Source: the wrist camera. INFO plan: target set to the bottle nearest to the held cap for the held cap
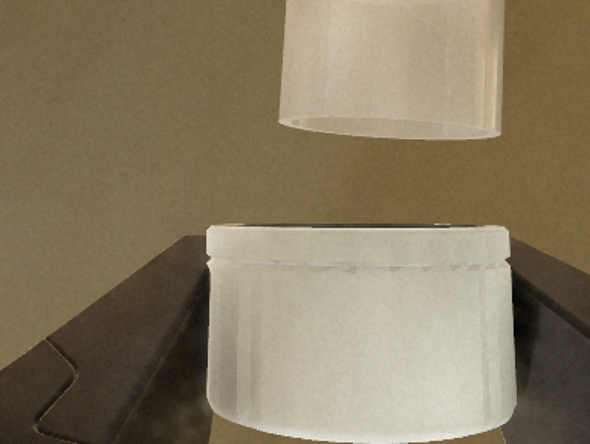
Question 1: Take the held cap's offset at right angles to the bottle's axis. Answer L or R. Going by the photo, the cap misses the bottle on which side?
L
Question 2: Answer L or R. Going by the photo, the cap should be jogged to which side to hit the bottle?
R
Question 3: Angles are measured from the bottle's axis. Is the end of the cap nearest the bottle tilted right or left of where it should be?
left
